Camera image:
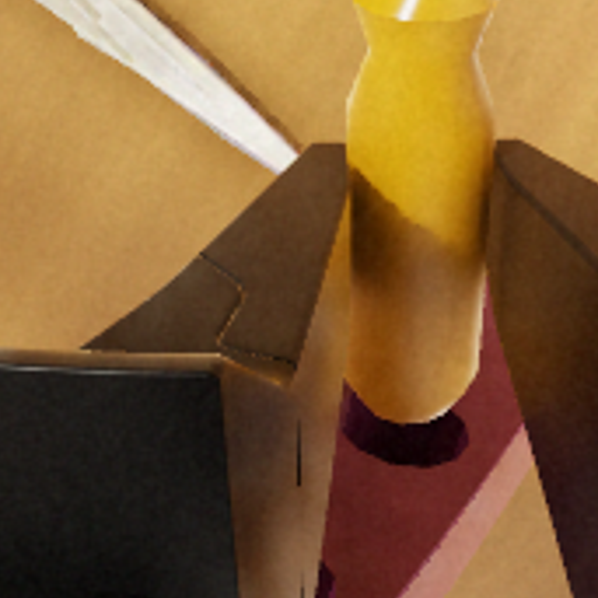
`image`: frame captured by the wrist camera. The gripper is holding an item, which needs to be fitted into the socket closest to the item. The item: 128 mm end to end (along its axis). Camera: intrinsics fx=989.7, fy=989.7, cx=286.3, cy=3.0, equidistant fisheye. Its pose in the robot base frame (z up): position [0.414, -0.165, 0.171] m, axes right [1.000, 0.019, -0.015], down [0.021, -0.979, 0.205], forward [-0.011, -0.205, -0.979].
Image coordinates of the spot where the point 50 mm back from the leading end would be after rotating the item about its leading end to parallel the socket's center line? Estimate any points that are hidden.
(502, 19)
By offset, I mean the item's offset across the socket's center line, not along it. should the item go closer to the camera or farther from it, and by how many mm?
farther from the camera, 8.4 mm
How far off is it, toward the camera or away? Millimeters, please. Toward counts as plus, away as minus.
+8.4 mm
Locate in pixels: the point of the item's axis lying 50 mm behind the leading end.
(423, 38)
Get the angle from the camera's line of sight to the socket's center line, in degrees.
56 deg
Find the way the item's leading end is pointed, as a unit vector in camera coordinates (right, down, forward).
[0.03, 0.93, 0.37]
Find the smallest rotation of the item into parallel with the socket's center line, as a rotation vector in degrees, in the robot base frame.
[-10, 2, -11]
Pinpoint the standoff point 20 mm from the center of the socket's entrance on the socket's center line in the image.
(436, 304)
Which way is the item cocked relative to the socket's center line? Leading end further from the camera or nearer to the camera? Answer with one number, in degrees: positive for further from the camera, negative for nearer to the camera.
13
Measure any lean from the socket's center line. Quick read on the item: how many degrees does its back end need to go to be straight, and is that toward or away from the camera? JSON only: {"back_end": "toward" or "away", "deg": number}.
{"back_end": "away", "deg": 13}
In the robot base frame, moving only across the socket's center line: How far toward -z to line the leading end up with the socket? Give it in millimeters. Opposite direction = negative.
8.0
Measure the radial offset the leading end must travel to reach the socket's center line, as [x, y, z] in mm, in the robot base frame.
[2.5, -0.4, -8.0]
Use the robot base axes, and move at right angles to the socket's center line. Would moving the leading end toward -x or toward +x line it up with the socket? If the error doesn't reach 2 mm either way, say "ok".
+x
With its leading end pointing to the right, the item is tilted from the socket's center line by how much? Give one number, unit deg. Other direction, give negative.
9
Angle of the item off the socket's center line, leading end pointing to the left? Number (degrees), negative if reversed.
-9
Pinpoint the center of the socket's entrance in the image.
(403, 425)
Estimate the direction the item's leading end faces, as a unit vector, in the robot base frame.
[0.05, -0.98, -0.17]
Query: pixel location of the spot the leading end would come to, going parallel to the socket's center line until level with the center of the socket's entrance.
(389, 458)
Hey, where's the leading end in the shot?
(407, 396)
